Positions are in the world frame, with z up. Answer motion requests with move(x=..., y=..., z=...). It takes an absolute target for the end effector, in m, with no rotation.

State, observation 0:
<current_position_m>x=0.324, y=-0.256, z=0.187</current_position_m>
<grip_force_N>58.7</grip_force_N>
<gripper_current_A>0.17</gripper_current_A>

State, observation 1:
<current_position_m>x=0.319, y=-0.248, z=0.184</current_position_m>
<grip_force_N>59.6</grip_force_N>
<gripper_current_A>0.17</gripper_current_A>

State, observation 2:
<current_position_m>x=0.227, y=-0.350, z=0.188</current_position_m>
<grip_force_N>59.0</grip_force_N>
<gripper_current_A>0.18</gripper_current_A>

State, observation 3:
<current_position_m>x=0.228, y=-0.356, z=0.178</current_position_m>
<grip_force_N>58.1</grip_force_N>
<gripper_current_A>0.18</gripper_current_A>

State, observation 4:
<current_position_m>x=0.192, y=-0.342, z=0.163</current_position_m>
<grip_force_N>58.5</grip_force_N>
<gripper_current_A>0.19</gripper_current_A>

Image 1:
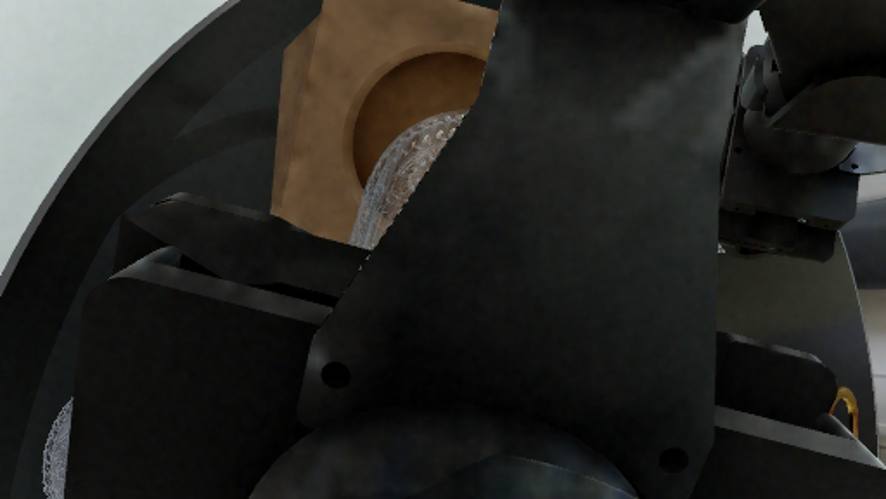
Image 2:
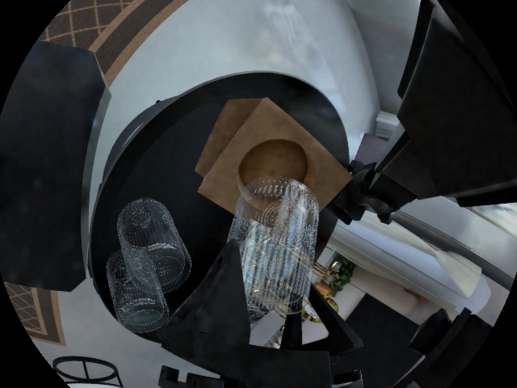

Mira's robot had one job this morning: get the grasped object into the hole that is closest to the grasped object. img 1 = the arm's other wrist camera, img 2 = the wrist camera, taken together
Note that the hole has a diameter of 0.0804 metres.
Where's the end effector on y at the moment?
-0.342
